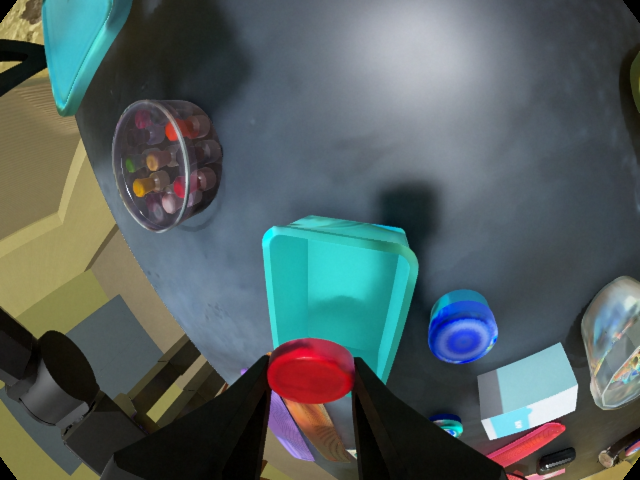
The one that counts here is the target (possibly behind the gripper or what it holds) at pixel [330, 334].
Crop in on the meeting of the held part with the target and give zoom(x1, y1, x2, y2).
zoom(130, 80, 500, 450)
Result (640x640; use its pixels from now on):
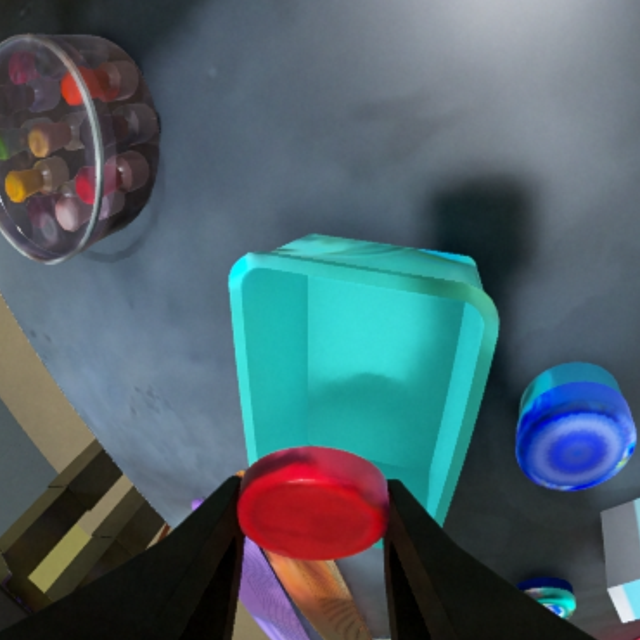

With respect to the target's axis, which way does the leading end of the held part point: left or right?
Left

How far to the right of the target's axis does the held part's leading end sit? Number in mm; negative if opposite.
-1.9

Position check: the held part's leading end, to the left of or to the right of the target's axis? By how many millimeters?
Left, 1.9 mm

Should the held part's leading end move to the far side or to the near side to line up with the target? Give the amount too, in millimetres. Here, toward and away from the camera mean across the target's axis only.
Far side, 6.0 mm

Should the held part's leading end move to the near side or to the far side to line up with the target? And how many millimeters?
Far side, 6.0 mm
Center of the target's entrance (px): [347, 439]
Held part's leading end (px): [314, 493]
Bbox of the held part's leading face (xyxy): [240, 444, 387, 531]
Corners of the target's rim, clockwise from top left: [239, 263], [488, 304], [422, 552], [263, 509]
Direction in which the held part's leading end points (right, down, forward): [0.00, -0.44, 0.90]
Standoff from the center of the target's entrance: 26.7 mm
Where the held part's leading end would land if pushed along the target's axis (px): [346, 423]
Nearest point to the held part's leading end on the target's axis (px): [315, 508]
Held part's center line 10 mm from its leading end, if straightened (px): [298, 524]
